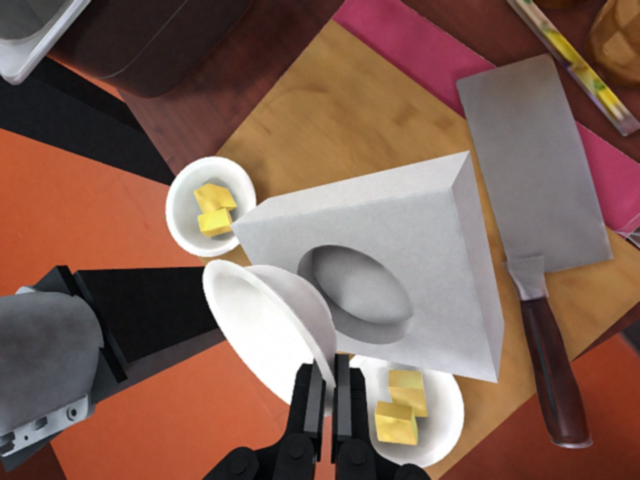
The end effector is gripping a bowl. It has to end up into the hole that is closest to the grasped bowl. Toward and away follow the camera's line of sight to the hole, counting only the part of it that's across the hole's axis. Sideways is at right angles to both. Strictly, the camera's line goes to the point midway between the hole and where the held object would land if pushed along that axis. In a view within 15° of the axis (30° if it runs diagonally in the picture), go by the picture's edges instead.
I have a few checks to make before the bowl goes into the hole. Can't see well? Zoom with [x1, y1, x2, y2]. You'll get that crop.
[130, 140, 440, 450]
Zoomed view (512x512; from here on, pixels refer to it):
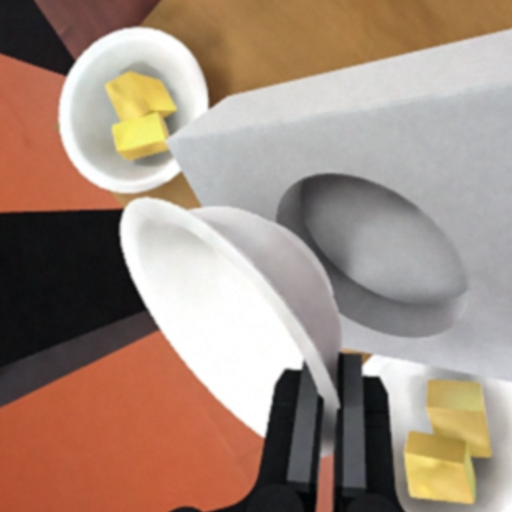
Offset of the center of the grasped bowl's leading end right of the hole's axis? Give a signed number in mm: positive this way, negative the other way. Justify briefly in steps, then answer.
Leading end at (287, 269), hole at (363, 261)
Gap along the axis ≈ 12.3 mm
Pushed straight in, it lands at (305, 247)
Its miss has a component of 54.9 px left
Scale that way ≈ 2.83 px/mm
Offset = 54.9 / 2.83 = 19.4 mm
So: -19.4
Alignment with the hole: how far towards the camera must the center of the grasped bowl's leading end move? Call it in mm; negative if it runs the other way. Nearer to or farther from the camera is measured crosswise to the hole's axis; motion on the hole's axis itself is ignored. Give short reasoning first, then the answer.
Leading end at (287, 269), hole at (363, 261)
Gap along the axis ≈ 12.3 mm
Pushed straight in, it lands at (305, 247)
Its miss has a component of 23.5 px away from the camera
Scale that way ≈ 1.68 px/mm
Offset = 23.5 / 1.68 = 14.0 mm
So: 14.0
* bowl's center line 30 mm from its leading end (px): (224, 326)
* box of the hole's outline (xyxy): [276, 174, 468, 337]
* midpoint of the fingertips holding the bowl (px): (331, 392)
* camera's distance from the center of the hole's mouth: 17.3 cm
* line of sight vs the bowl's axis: 61°
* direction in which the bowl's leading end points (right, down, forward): [0.63, -0.46, 0.62]
